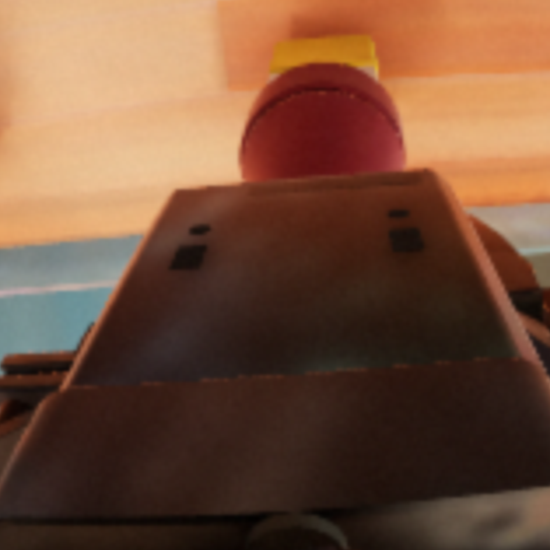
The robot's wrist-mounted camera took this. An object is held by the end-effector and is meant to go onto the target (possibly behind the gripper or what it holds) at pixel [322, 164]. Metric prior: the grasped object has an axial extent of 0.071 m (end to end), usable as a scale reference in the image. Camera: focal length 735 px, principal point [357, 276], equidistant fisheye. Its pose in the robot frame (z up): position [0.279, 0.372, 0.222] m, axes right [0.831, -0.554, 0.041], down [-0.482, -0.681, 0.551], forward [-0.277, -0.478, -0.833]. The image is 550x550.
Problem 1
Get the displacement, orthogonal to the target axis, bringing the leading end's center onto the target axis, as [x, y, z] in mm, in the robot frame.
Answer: [-0.1, 0.3, 0.0]
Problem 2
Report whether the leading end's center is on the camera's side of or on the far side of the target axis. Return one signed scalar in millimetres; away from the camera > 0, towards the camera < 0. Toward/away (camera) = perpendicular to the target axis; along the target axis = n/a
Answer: 0
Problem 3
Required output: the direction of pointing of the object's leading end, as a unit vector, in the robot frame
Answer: [-0.03, -0.02, -1.00]
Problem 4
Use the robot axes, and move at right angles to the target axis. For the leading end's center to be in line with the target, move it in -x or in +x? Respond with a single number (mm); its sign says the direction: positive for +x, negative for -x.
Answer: 0
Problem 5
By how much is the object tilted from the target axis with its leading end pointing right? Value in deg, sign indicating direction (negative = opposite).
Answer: -1
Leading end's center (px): [322, 166]
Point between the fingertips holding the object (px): [326, 258]
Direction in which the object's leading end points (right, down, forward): [-0.05, -0.53, 0.85]
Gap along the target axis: 1 mm
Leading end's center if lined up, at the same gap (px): [322, 166]
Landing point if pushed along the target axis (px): [322, 164]
